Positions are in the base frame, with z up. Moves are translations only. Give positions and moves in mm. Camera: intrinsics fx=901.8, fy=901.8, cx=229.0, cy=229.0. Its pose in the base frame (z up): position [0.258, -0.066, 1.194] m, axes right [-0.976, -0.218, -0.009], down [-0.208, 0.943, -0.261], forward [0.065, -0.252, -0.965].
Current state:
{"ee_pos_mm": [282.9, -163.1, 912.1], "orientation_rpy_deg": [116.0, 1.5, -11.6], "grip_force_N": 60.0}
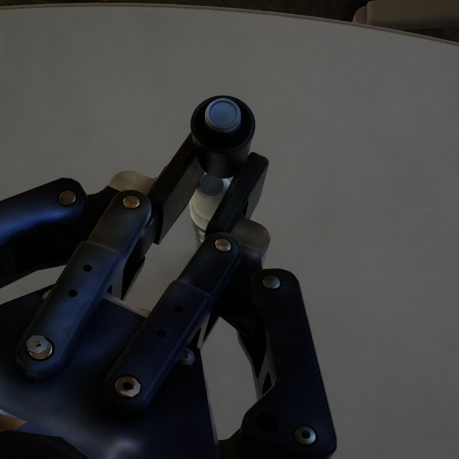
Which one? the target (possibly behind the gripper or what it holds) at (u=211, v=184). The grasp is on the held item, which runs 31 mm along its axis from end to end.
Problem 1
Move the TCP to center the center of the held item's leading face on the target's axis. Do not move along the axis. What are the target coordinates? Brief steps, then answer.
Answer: Now at [282.9, -163.1, 912.1]
Move by [2.9, 4.9, 0.0]
x: 282.9 + 2.9 = 285.8
y: -163.1 + 4.9 = -158.2
z: 912.1 + 0.0 = 912.1
So: [285.8, -158.2, 912.1]
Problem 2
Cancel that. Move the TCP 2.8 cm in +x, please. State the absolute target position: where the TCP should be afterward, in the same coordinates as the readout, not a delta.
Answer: [310.9, -163.1, 912.1]
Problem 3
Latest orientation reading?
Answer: [116.0, 1.5, -11.6]
